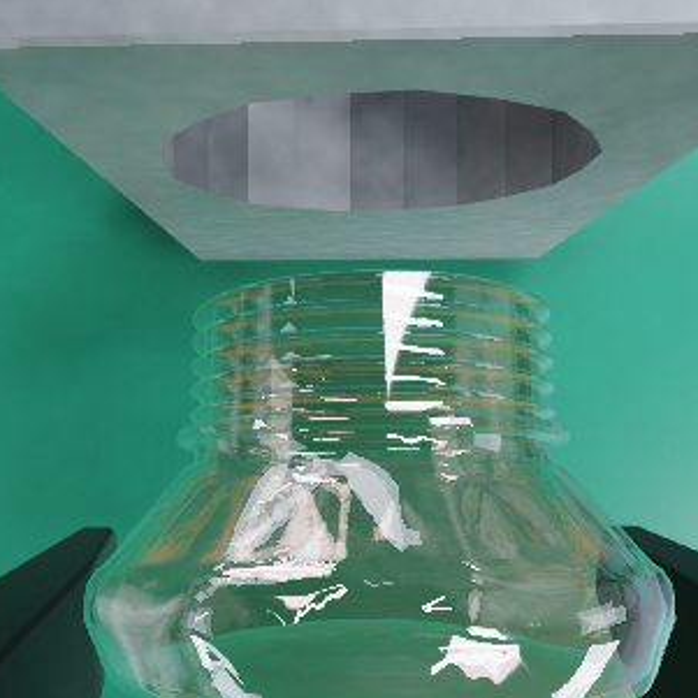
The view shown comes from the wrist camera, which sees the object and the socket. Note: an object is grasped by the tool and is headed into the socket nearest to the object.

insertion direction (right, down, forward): [0.00, -1.00, 0.03]
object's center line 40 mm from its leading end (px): (373, 651)
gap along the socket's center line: 20.5 mm
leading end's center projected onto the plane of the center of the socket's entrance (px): (368, 158)
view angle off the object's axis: 76°
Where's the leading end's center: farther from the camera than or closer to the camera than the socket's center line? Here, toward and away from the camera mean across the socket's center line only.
closer
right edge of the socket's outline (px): (595, 161)
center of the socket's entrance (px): (375, 166)
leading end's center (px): (368, 319)
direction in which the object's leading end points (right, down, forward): [0.00, -0.98, 0.20]
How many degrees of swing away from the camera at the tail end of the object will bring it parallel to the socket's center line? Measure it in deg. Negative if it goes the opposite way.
10
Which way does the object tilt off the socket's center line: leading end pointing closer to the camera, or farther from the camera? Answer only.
farther
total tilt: 10°
